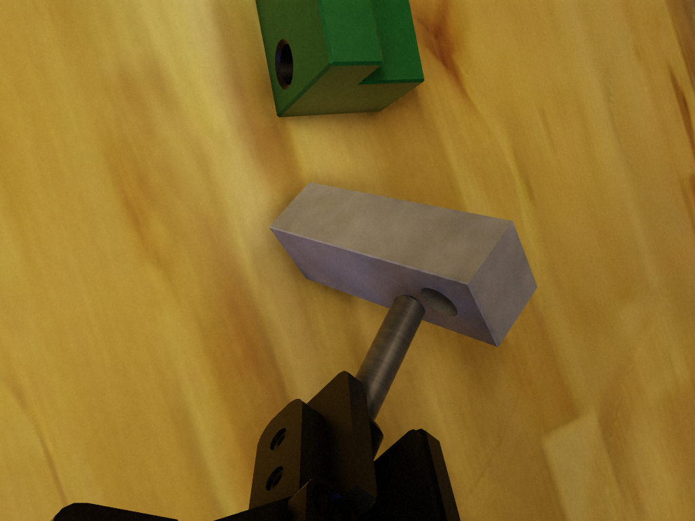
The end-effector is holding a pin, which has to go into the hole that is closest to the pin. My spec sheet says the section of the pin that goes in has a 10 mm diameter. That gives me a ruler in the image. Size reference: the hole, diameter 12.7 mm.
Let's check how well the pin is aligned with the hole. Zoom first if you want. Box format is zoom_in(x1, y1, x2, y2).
zoom_in(300, 220, 500, 420)
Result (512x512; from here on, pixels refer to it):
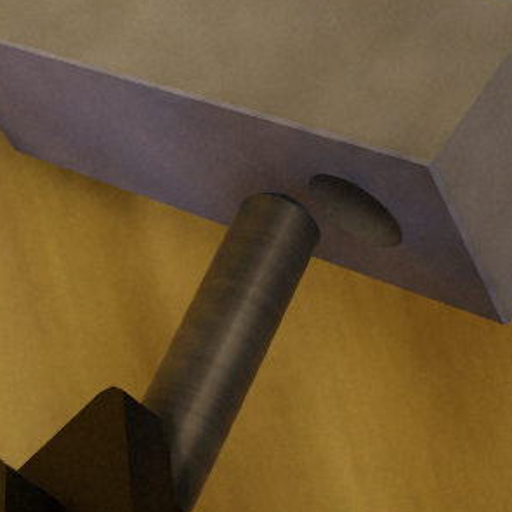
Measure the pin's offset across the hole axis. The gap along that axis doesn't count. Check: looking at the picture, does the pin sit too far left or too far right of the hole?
Too far left
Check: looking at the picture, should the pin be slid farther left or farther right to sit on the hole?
Farther right
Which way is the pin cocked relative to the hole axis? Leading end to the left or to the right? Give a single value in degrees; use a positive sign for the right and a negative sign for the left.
-9
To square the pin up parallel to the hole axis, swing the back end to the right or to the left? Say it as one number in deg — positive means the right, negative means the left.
-9
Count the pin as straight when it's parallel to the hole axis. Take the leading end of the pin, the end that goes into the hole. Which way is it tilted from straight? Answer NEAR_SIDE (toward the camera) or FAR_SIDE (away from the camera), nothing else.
FAR_SIDE
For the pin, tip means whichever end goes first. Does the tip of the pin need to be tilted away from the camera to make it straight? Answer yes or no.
no
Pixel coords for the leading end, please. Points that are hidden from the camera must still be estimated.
x=284, y=211
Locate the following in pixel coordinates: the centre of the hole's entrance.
x=354, y=211
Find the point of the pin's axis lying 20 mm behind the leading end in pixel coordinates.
x=215, y=353
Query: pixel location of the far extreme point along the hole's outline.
x=341, y=227
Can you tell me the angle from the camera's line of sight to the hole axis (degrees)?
66
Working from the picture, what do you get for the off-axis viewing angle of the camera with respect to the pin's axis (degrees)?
60
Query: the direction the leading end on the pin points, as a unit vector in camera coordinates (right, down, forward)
[0.43, -0.74, 0.51]
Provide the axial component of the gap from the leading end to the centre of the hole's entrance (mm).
5
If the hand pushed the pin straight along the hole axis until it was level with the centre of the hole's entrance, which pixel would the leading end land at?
x=308, y=180
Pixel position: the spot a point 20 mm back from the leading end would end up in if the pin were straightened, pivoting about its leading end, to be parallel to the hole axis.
x=186, y=344
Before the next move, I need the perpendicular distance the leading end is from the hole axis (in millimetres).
7
